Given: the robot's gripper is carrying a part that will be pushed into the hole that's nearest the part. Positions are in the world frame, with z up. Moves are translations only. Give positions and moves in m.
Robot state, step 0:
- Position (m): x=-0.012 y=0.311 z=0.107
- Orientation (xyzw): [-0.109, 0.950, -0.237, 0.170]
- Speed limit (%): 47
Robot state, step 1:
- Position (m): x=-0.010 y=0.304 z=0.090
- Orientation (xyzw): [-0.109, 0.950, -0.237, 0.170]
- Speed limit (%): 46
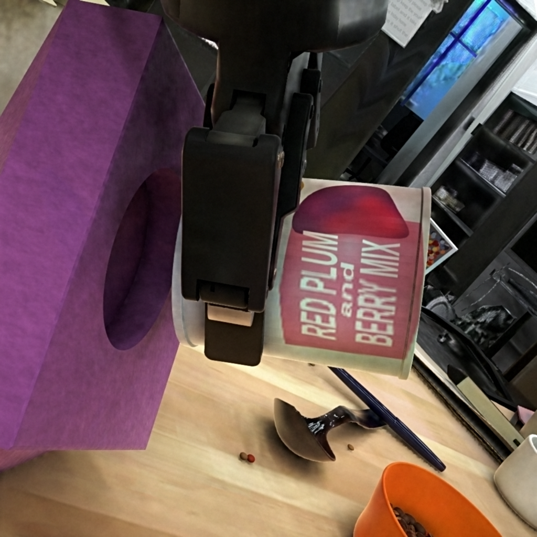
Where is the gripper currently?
x=-0.010 y=0.304 z=0.090

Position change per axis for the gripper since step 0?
x=0.002 y=-0.007 z=-0.017
